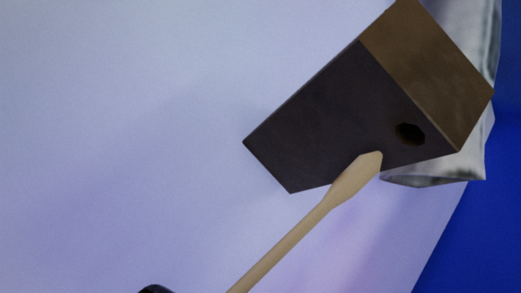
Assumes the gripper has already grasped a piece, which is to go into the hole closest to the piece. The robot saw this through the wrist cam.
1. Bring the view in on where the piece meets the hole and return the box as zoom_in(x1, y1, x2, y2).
zoom_in(300, 93, 500, 293)
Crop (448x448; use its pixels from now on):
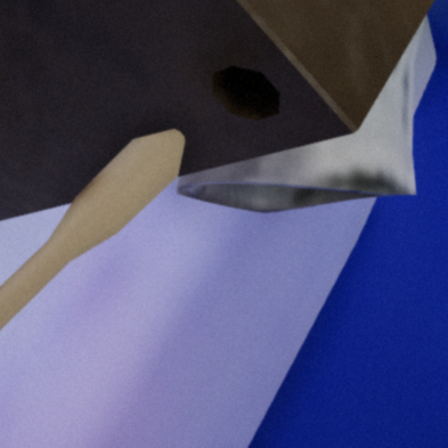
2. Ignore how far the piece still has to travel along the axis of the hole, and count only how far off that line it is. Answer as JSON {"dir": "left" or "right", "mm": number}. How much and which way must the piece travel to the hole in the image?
{"dir": "right", "mm": 2.4}
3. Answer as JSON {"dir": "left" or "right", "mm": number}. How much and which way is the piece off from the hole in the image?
{"dir": "left", "mm": 2.4}
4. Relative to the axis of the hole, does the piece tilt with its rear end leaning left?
Yes
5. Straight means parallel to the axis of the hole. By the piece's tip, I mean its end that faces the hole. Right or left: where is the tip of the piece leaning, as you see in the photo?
right
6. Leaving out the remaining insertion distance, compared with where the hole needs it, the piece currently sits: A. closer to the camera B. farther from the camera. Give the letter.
B
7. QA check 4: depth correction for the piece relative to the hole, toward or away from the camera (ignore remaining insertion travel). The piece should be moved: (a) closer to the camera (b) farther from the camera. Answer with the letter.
a
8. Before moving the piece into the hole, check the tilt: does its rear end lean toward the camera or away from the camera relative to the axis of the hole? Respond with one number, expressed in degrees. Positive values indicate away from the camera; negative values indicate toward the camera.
6
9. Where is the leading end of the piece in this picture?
x=177, y=135
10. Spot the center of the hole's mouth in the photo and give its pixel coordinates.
x=245, y=93
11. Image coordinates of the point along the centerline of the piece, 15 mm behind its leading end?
x=63, y=246
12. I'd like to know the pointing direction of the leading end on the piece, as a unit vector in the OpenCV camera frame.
[0.74, -0.61, 0.28]
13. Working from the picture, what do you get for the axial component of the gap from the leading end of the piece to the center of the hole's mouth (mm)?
3.3 mm
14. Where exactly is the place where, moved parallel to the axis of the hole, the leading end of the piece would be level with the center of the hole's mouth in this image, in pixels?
x=195, y=112
